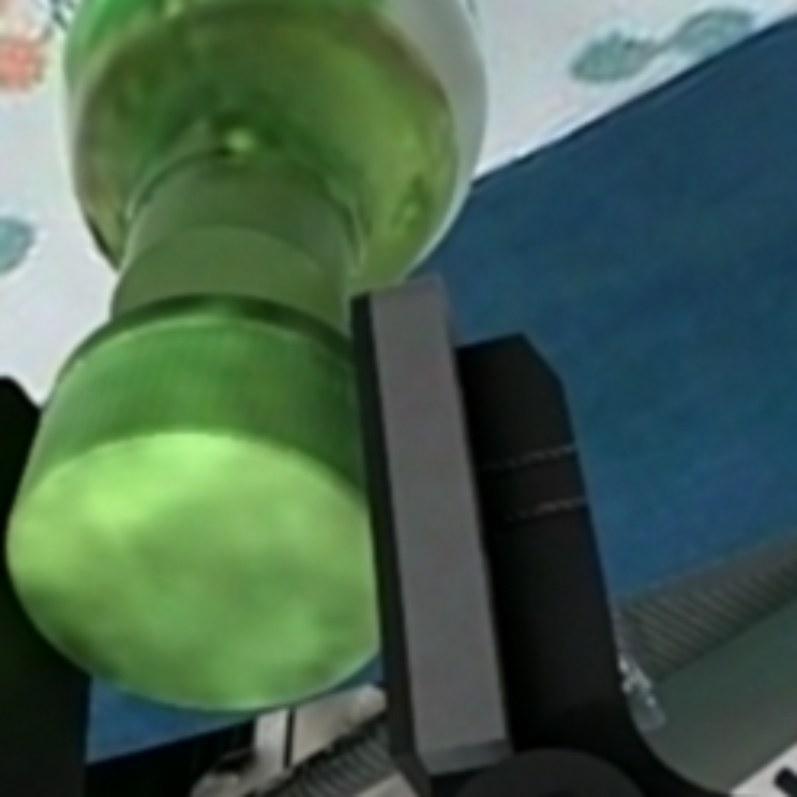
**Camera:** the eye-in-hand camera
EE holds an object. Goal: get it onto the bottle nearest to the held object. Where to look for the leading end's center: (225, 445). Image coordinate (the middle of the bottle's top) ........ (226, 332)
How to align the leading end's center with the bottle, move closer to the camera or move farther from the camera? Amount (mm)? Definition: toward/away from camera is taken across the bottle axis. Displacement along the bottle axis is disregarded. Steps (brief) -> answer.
Leading end at (225, 445), bottle at (226, 332)
Gap along the axis ≈ 26.5 mm
Pushed straight on, it lands at (253, 274)
Its miss has a component of 61.8 px closer to the camera
Scale that way ≈ 8.02 px/mm
Offset = 61.8 / 8.02 = 7.7 mm
So: farther, 7.7 mm

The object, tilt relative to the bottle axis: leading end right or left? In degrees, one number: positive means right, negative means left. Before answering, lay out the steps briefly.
Leading end at (225, 445)
10 mm back along its center line: (212, 527)
If it were straight, that would be at (211, 530)
The difference has a component of 0.2 px right
At about 12.98 px/mm, that's 0.2 / 12.98 = 0.0 mm
Its back end leans asin(0.0 / 10) = 0° that way
So: 0
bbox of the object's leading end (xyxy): [47, 291, 407, 572]
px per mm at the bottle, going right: 9.6
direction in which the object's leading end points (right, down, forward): [0.11, -0.60, 0.80]
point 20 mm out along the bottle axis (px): (203, 458)
